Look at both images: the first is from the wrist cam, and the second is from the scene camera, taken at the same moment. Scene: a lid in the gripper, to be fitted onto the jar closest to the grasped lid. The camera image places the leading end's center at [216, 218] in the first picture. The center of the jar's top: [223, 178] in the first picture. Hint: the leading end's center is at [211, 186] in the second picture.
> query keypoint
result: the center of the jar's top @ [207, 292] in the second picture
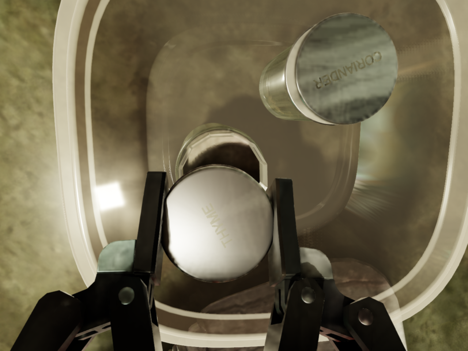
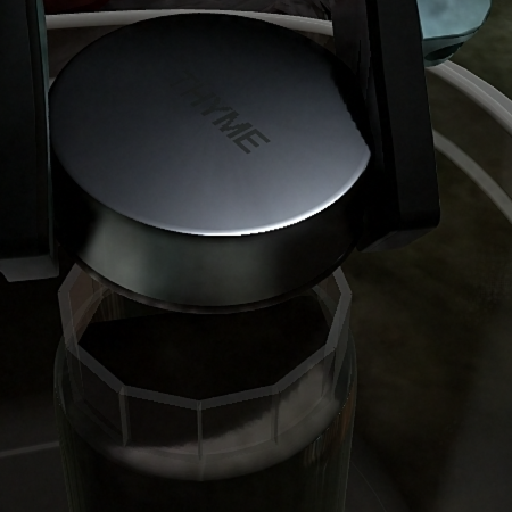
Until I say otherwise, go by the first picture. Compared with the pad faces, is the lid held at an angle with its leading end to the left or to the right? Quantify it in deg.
right, 1 deg

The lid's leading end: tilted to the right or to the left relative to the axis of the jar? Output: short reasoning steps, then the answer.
Leading end at [216, 218]
10 mm back along its center line: [217, 223]
If it were straight, that would be at [218, 226]
The difference has a component of 0.8 px to the left
At about 2.63 px/mm, that's 0.8 / 2.63 = 0.3 mm
Its tail end leans asin(0.3 / 10) = 2° that way, so its leading end points to the right
Answer: right

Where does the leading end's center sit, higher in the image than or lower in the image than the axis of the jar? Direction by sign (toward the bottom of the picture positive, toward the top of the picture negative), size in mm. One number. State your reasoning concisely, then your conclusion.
Leading end at [216, 218], jar at [223, 178]
Gap along the axis ≈ 4.4 mm
Pushed straight on, it lands at [216, 215]
Its miss has a component of 37.3 px toward the bottom of the picture
Scale that way ≈ 2.33 px/mm
Offset = 37.3 / 2.33 = 16.0 mm
Answer: 16.0

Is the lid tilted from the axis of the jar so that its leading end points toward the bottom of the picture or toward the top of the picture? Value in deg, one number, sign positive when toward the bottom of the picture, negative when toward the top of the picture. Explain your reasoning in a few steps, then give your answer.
Leading end at [216, 218]
10 mm back along its center line: [217, 223]
If it were straight, that would be at [218, 226]
The difference has a component of 3.1 px toward the top of the picture
At about 2.53 px/mm, that's 3.1 / 2.53 = 1.2 mm
Its tail end leans asin(1.2 / 10) = 7° that way, so its leading end points toward the bottom of the picture
Answer: 7
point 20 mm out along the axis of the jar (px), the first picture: [228, 188]
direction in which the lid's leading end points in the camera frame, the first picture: [-0.08, -0.05, 1.00]
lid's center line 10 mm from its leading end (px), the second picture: [214, 134]
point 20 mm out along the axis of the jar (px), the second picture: [205, 174]
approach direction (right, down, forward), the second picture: [-0.09, 0.79, 0.61]
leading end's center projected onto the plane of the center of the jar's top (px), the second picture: [211, 209]

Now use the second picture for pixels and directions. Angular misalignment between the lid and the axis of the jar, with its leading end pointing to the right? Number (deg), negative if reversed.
-3

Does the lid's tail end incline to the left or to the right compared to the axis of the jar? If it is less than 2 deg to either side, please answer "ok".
right

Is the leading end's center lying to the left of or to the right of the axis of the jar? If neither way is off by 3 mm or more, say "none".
none
